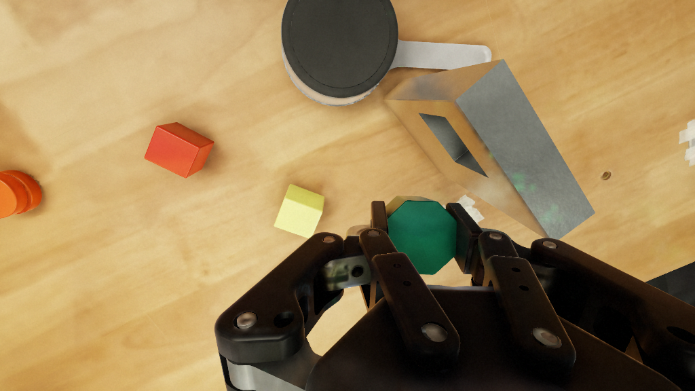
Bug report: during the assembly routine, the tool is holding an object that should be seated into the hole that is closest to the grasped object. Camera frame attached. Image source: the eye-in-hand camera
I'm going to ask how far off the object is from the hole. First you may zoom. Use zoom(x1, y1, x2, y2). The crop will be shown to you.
zoom(330, 20, 640, 330)
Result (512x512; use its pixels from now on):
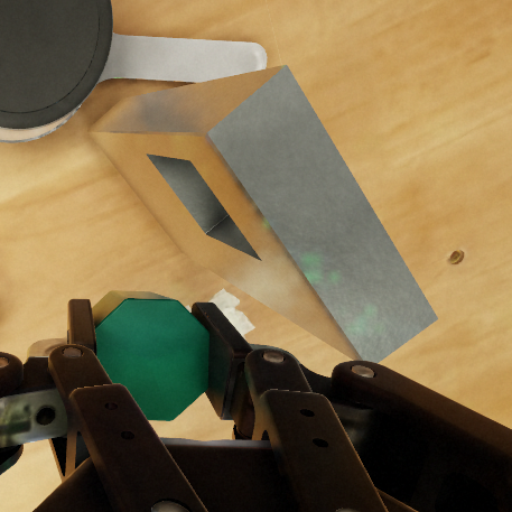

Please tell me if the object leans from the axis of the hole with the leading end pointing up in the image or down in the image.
up

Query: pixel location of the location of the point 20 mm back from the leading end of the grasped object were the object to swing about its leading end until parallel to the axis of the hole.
[133, 348]

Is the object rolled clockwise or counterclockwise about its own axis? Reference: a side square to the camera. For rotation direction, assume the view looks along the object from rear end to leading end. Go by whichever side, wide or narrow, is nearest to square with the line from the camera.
clockwise

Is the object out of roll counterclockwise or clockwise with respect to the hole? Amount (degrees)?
counterclockwise, 16 deg

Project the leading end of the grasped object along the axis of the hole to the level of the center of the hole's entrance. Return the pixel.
[250, 254]

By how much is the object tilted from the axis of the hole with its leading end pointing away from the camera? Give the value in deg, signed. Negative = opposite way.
+3

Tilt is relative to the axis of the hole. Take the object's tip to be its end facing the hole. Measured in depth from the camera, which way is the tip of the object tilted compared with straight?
Away from the camera

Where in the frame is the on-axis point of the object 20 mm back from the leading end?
[136, 352]

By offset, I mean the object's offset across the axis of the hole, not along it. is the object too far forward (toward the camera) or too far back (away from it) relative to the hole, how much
too far forward, 4 mm

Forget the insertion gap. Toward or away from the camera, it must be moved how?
Away from the camera

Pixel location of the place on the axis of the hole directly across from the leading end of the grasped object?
[132, 258]

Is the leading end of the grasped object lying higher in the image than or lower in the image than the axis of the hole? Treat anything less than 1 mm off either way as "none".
lower

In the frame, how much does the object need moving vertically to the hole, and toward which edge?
24 mm, toward the top edge

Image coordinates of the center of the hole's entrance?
[199, 203]

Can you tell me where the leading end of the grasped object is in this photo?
[179, 311]
